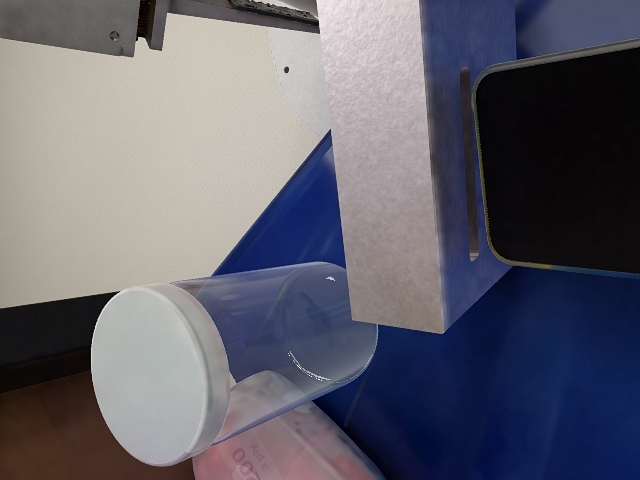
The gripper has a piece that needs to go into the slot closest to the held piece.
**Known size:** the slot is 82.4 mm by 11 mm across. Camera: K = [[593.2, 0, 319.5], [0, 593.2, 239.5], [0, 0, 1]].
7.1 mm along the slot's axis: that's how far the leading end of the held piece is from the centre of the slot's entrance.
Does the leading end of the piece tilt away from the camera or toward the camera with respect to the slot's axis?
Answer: away

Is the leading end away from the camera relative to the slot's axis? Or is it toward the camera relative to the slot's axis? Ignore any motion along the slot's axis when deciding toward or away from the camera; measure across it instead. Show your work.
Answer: Leading end at (484, 168), slot at (469, 167)
Gap along the axis ≈ 7.1 mm
Pushed straight in, it lands at (467, 168)
Its miss has a component of 1.9 px toward the camera
Scale that way ≈ 0.89 px/mm
Offset = 1.9 / 0.89 = 2.1 mm
=> toward

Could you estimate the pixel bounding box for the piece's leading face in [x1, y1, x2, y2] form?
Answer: [470, 82, 497, 249]

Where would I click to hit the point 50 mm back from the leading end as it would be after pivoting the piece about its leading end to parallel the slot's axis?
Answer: (616, 165)

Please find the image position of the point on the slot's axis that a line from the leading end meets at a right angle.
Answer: (486, 166)
